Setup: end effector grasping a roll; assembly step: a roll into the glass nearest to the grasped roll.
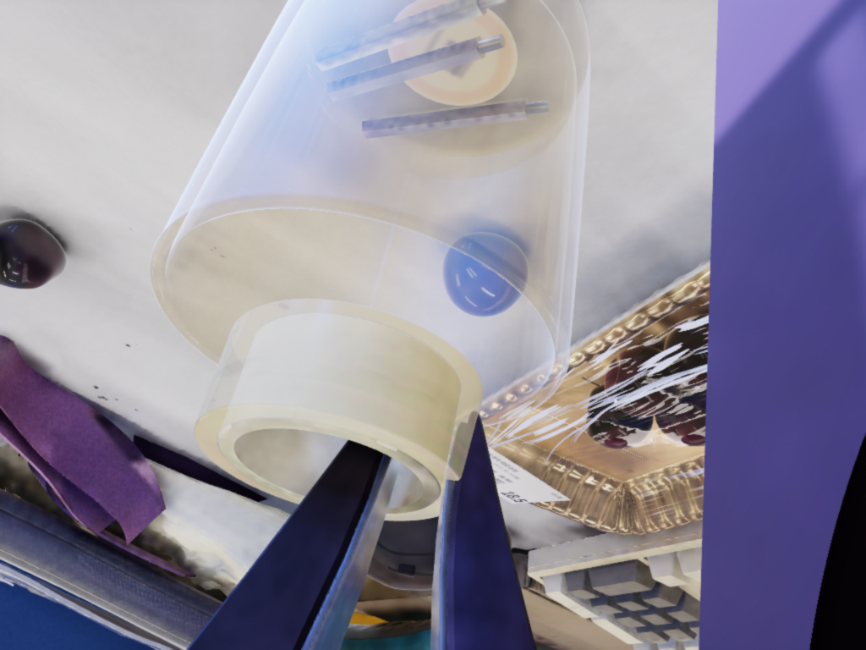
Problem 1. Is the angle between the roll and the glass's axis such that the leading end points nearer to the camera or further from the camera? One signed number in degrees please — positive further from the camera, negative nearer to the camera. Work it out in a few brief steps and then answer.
Leading end at (356, 371)
10 mm back along its center line: (340, 427)
If it were straight, that would be at (341, 427)
The difference has a component of 0.3 px further from the camera
At about 2.57 px/mm, that's 0.3 / 2.57 = 0.1 mm
Its tail end leans asin(0.1 / 10) = 1° that way, so its leading end points nearer to the camera
Answer: -1
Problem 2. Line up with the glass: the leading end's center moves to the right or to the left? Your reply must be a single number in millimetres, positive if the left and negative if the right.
+1.4
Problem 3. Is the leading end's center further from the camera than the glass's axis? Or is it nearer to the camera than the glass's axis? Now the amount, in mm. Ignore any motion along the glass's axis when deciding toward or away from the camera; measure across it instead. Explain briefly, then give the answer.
Leading end at (356, 371), glass at (357, 339)
Gap along the axis ≈ 15.4 mm
Pushed straight in, it lands at (378, 294)
Its miss has a component of 48.3 px nearer to the camera
Scale that way ≈ 2.88 px/mm
Offset = 48.3 / 2.88 = 16.8 mm
Answer: 16.8 mm nearer
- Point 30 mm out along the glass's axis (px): (315, 487)
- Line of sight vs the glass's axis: 60 degrees
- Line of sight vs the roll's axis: 64 degrees
